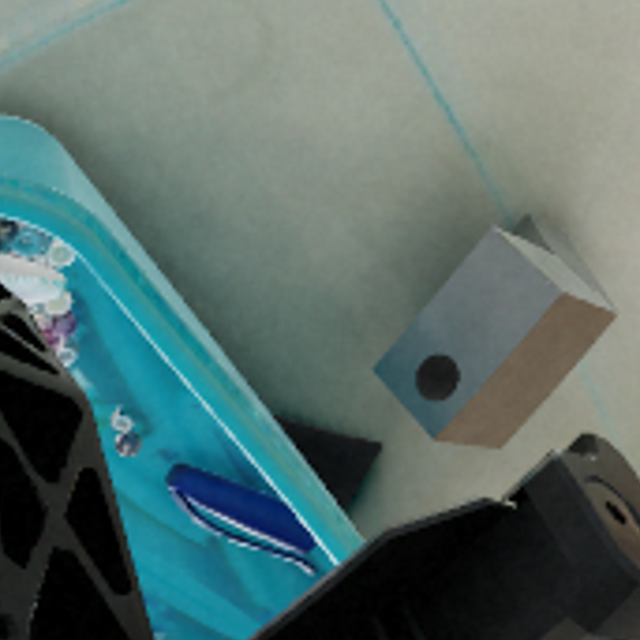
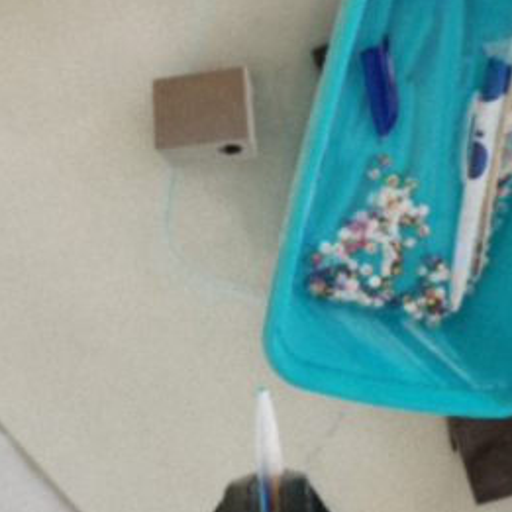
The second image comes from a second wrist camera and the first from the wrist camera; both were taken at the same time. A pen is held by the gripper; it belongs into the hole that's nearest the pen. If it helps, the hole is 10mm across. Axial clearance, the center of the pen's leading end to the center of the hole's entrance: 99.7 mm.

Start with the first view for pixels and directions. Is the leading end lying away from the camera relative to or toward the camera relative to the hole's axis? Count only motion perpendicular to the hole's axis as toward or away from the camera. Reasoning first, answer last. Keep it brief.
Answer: The first view: leading end at (58, 285), hole at (437, 377)
The second view: leading end at (262, 388), hole at (230, 149)
Let g be the gap along the axis, d the offset away from the first view's camera, and s the offset downward in the first view
s ≈ 0.3 mm
In the first view it looks 55.8 mm out along the axis: 0.49 g + 0.87 d = 55.8
In the second view it looks 93.8 mm out along the axis: 0.92 g + 0.3 d - 0.27 s = 93.8
Solving: g = 99.4 mm, d = 8.2 mm
So: away
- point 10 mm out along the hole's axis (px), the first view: (413, 372)
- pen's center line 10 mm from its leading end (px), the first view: (13, 282)
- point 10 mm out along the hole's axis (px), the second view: (232, 171)
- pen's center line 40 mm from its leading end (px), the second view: (272, 502)
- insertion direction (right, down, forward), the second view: [-0.09, -0.98, 0.20]
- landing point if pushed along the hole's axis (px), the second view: (244, 154)
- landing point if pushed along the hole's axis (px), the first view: (402, 371)
